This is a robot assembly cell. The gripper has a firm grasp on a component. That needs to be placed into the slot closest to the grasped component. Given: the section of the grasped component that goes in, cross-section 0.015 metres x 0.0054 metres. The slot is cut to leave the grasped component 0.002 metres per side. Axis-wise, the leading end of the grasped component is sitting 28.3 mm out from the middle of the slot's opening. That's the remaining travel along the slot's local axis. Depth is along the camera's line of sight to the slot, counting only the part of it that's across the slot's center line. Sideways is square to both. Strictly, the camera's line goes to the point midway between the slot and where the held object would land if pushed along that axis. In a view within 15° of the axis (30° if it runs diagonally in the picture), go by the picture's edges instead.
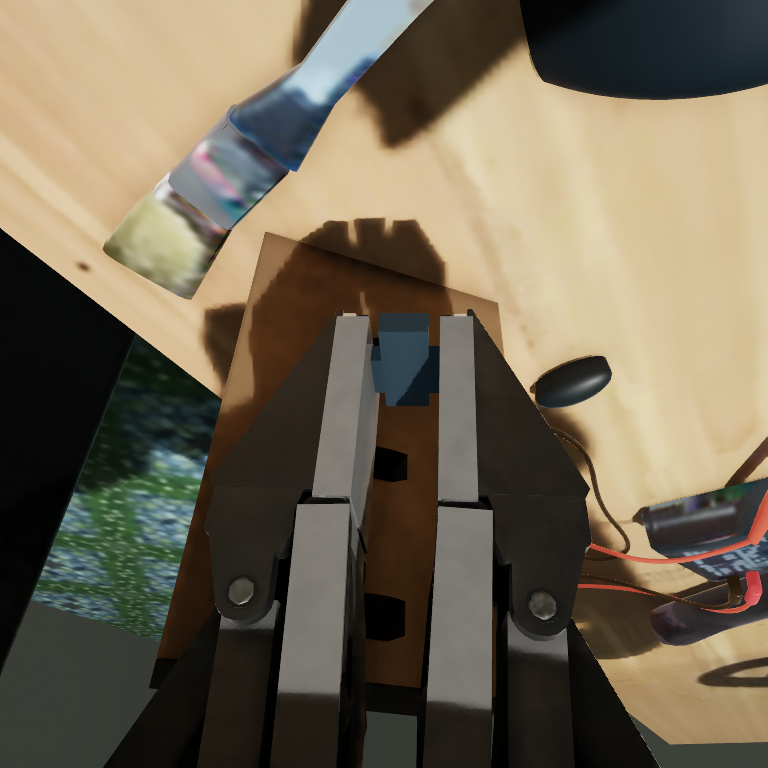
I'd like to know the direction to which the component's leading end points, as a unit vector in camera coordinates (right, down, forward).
[0.07, 0.59, 0.80]
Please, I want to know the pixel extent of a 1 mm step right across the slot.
4.0
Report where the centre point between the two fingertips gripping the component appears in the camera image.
(406,364)
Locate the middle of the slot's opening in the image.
(372,461)
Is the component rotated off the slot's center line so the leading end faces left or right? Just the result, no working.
Right
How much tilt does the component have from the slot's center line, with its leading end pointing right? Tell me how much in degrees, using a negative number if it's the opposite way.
21
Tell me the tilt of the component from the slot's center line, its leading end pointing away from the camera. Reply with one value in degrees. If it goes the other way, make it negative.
13
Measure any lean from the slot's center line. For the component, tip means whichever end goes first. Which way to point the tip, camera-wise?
Toward the camera.
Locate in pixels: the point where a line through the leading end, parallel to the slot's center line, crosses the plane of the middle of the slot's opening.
(365,458)
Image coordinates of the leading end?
(408,396)
